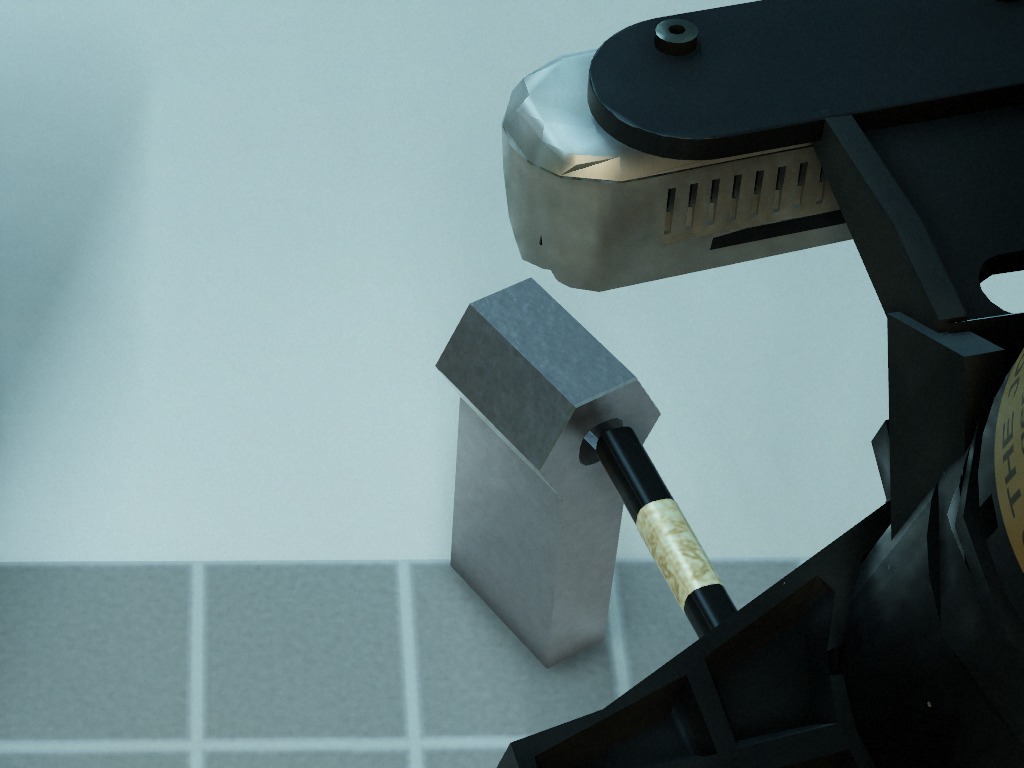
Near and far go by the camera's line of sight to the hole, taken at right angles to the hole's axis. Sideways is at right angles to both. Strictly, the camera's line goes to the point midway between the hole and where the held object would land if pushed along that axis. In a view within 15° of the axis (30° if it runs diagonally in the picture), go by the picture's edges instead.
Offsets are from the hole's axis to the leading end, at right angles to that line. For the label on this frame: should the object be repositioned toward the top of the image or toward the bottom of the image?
Bottom
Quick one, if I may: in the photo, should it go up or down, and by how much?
Down, 1.8 mm
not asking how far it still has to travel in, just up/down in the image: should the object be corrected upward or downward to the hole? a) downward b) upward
a
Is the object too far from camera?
No
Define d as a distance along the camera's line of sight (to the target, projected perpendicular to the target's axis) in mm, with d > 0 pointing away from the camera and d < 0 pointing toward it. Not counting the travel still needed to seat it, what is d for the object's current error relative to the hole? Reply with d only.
-2.1
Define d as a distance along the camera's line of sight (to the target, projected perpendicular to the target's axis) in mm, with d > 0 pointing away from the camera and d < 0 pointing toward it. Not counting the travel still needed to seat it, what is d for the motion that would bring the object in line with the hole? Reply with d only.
2.1
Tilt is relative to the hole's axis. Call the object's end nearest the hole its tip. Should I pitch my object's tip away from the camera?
No.
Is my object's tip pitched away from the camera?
Yes.
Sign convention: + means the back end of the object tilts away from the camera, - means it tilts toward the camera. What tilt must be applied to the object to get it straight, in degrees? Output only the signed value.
+7
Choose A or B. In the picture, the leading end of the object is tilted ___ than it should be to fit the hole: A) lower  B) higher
B
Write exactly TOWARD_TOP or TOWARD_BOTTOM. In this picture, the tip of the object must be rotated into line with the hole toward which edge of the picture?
TOWARD_BOTTOM
